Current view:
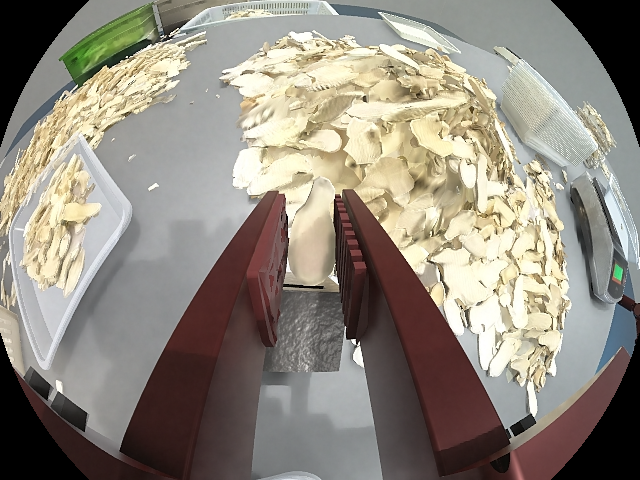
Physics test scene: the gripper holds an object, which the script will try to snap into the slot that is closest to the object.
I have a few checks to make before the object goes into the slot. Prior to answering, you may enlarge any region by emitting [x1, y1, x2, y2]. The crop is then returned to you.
[230, 140, 440, 350]
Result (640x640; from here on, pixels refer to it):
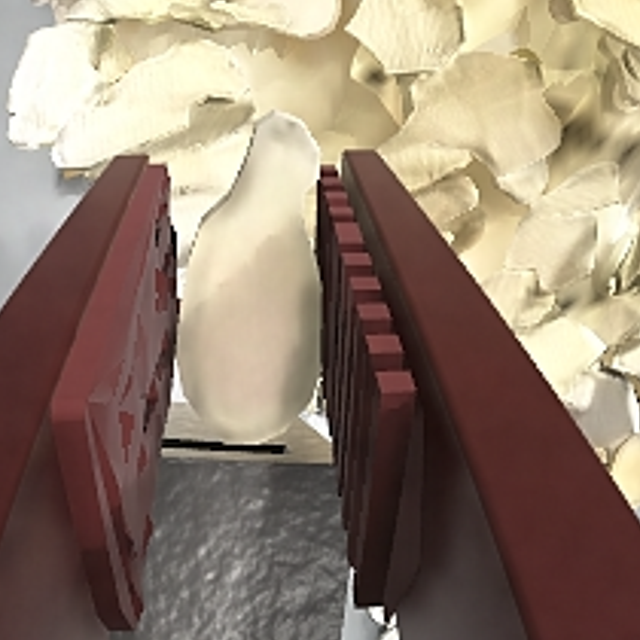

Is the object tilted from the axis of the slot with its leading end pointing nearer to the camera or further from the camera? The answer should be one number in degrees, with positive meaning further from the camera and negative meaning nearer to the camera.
14

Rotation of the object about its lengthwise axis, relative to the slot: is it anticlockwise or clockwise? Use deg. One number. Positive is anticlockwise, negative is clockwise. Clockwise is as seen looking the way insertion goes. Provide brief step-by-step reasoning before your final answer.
Across its leading end, its midline runs from [209, 438] to [277, 440]
Matched to the slot, that would run from [209, 438] to [278, 440]
So it's rolled about 0°
Answer: 0

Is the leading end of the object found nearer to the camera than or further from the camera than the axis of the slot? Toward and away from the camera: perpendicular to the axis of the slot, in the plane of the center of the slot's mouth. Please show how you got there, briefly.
Leading end at [244, 439], slot at [212, 445]
Gap along the axis ≈ 2.2 mm
Pushed straight in, it lands at [242, 459]
Its miss has a component of 10.9 px nearer to the camera
Scale that way ≈ 1.88 px/mm
Offset = 10.9 / 1.88 = 5.8 mm
Answer: nearer

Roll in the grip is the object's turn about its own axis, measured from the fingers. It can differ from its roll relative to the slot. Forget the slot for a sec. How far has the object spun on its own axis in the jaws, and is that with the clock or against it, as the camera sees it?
7 degrees against the clock

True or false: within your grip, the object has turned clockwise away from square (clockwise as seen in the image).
False

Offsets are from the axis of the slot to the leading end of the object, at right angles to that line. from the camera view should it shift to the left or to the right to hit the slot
to the left

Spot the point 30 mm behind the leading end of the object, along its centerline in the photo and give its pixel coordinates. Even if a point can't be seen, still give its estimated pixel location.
[275, 161]

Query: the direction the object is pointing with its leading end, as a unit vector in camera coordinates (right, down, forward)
[-0.11, 0.96, 0.25]

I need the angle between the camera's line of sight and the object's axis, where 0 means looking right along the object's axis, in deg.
64°

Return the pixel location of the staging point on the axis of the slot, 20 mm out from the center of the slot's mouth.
[225, 276]
